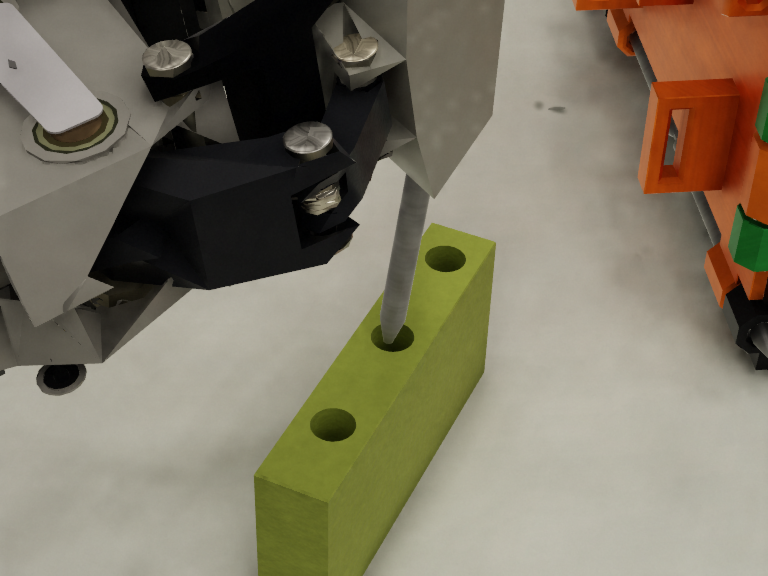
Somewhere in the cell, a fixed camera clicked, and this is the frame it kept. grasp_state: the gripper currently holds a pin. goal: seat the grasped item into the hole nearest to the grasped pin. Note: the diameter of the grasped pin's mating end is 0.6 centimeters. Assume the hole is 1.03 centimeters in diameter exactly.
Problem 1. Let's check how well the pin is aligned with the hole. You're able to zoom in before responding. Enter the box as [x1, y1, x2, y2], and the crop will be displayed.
[280, 230, 510, 460]
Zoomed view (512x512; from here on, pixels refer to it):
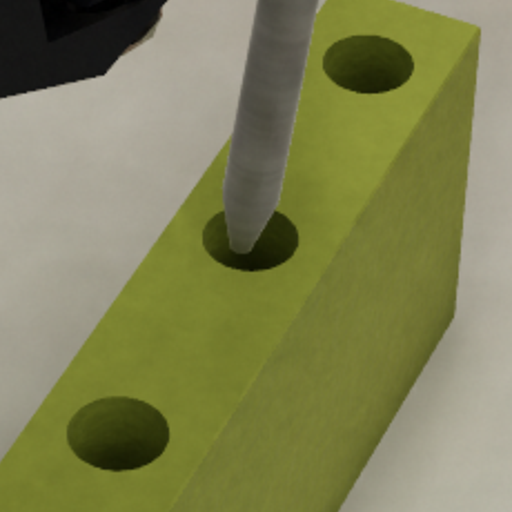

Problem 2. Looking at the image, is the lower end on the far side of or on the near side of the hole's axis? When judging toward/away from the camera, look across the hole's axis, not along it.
Near side

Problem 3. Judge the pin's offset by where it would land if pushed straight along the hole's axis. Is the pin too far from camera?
No

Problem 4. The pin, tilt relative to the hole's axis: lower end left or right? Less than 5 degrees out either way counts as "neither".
Left

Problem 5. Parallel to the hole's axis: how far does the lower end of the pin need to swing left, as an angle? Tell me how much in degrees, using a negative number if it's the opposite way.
-7.0

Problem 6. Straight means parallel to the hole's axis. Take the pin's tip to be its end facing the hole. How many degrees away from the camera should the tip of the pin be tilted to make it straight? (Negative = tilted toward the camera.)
6.0°

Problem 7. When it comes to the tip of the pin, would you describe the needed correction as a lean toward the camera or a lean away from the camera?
Away

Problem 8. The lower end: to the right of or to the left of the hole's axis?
Left

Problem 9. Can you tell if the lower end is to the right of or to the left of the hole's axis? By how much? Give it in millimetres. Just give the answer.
Left, 1.0 mm

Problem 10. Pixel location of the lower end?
(240, 249)

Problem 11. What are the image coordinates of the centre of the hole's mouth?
(250, 237)

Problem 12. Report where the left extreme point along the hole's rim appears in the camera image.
(201, 236)

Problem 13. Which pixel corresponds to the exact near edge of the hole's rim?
(249, 271)

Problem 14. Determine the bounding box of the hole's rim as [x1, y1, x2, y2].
[202, 205, 299, 271]

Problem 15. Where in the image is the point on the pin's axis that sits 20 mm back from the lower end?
(270, 92)

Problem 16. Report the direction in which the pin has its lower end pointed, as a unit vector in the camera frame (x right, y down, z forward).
[-0.15, 0.81, 0.57]

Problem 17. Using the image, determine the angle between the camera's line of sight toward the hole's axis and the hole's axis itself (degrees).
47.1 degrees

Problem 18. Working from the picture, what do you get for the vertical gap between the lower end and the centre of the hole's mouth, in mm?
5.7 mm

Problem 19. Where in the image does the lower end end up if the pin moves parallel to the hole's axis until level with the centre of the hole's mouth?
(238, 289)

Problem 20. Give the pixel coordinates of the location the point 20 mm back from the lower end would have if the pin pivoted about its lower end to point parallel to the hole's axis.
(245, 103)

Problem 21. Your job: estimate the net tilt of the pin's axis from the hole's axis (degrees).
9.2 degrees
